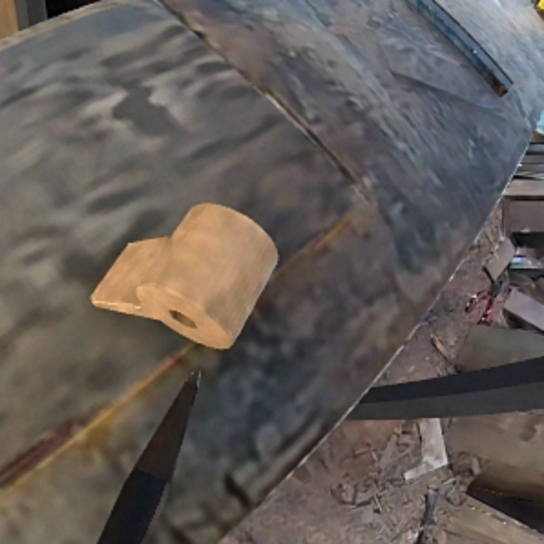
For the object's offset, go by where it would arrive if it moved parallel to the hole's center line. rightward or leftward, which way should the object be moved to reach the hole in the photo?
leftward

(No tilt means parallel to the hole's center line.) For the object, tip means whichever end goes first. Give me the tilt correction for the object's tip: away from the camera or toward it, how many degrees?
Toward the camera, 4.9°

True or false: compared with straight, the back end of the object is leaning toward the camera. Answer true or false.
true

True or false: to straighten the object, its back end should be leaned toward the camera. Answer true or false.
false

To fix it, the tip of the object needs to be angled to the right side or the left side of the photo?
It needs to be angled to the right side.
